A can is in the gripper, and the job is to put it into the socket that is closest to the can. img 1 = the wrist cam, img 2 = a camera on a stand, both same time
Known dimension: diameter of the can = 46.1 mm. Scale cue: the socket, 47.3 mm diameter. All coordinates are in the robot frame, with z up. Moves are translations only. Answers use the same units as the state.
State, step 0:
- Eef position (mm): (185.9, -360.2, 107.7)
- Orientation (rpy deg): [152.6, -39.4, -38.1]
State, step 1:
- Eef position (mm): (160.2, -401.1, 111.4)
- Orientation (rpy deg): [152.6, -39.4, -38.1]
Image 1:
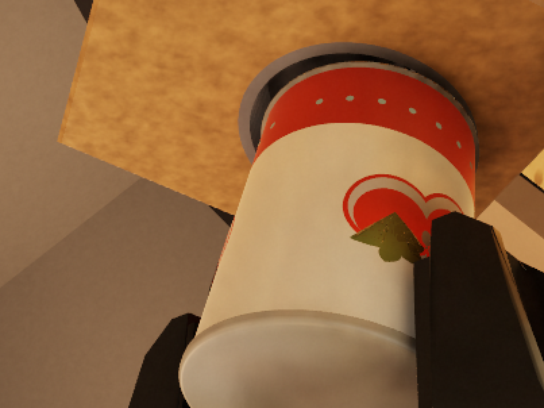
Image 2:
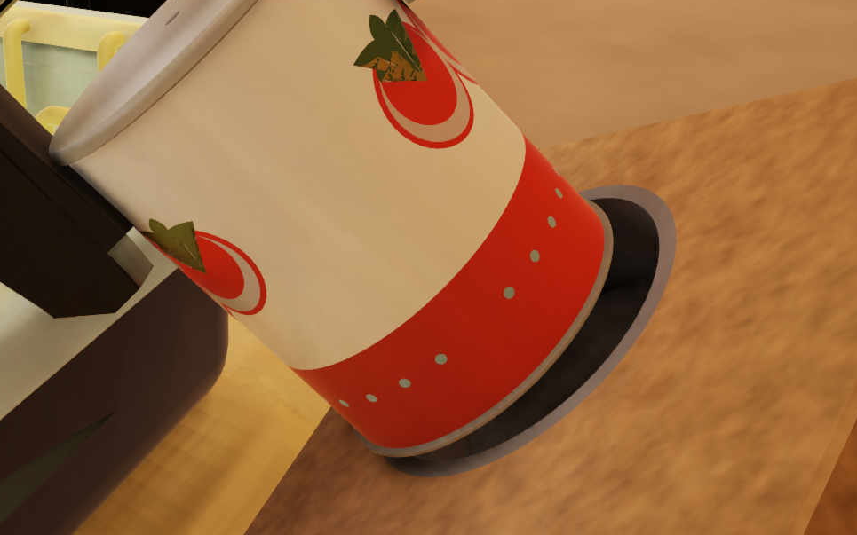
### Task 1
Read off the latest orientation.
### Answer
[152.6, -39.4, -38.1]
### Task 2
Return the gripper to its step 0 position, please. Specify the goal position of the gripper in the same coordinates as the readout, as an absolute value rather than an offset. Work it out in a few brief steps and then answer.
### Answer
Now at (160.2, -401.1, 111.4)
Move by (25.7, 40.9, -3.7)
x: 160.2 + 25.7 = 185.9
y: -401.1 + 40.9 = -360.2
z: 111.4 - 3.7 = 107.7
So: (185.9, -360.2, 107.7)
